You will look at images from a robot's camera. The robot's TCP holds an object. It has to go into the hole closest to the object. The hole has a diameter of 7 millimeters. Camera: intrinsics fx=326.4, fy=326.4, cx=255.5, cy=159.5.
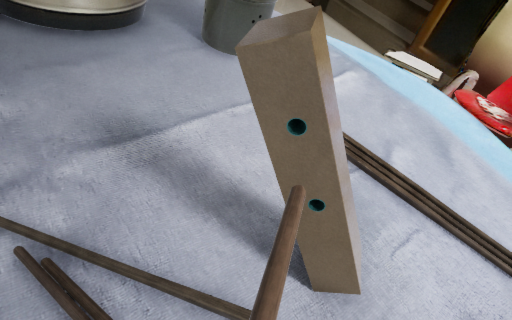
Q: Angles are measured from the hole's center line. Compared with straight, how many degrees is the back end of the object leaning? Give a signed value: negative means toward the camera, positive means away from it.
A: -3.1°

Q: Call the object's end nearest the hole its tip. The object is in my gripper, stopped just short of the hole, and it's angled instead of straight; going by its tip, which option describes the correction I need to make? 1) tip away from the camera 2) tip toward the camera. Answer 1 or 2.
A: 2

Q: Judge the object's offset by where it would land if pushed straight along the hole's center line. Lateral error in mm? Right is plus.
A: 5.8 mm

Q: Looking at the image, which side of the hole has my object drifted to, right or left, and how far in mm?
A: Right, 5.8 mm

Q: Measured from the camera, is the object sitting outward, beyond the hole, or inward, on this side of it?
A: Inward

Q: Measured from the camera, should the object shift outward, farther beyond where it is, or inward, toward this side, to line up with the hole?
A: Outward

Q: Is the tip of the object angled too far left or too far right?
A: Too far right

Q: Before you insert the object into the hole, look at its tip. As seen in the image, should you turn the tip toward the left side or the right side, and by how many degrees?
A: The left side, 1.9 degrees
